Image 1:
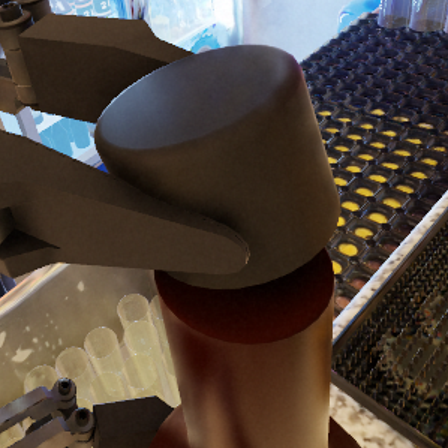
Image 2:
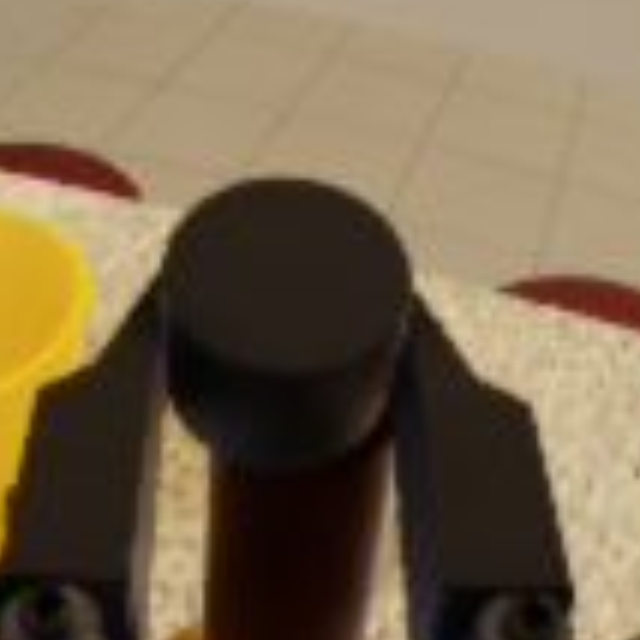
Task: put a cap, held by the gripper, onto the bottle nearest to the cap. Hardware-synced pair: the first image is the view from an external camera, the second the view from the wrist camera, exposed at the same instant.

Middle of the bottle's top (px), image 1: [238, 261]
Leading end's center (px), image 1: [235, 215]
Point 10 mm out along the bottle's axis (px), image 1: [233, 218]
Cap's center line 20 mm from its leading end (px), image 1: [194, 115]
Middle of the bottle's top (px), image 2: [308, 392]
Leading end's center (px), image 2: [277, 371]
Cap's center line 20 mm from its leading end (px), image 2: [285, 285]
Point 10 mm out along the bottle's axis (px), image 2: [314, 340]
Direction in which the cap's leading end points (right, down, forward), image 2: [-0.11, 0.48, 0.87]
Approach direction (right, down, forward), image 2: [-0.10, 0.68, 0.73]
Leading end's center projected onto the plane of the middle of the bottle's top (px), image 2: [275, 399]
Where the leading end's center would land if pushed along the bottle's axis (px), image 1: [237, 237]
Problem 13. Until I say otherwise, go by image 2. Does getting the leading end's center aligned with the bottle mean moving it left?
No
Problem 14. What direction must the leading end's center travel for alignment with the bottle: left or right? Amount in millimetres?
Right, 4.7 mm
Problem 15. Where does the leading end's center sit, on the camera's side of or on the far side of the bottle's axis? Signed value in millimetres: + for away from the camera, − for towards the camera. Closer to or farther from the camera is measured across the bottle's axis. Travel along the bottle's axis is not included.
-2.0
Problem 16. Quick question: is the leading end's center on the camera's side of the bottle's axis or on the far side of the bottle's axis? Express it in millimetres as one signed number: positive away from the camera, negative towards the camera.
-2.0
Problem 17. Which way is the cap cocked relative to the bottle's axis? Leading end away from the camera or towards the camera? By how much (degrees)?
Away, 14.1°
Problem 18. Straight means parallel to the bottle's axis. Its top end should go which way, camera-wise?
Away from the camera.
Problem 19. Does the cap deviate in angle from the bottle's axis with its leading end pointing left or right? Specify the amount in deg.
Left, 1.0°
